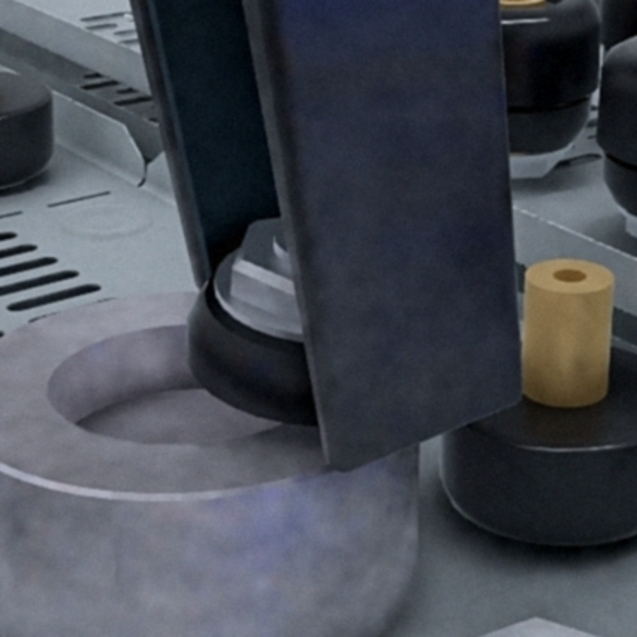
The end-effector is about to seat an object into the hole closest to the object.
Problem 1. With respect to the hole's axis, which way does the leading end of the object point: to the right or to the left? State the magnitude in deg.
3° left

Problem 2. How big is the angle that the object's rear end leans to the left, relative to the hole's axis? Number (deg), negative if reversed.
-3

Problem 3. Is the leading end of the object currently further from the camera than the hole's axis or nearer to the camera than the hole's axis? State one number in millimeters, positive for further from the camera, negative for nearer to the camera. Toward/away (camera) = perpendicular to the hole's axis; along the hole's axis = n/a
-4.6

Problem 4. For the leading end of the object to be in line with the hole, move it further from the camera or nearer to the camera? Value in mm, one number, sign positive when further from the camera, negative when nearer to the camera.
+4.6

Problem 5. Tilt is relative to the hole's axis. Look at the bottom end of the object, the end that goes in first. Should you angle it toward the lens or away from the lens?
toward

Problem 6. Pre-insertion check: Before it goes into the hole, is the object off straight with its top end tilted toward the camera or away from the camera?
Its top end is tilted 6° toward the camera.

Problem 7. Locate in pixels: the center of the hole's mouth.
(187,380)

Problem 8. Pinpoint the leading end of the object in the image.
(317,354)

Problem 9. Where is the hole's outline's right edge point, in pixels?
(325,375)

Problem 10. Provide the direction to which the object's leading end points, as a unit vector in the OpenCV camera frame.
[-0.10, 0.88, 0.46]

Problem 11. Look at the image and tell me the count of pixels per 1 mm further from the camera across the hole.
3.7

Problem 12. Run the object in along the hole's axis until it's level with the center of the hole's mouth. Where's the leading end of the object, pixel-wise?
(317,393)

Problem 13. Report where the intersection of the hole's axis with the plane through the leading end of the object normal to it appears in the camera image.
(186,341)

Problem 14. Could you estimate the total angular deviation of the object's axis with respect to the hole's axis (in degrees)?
7
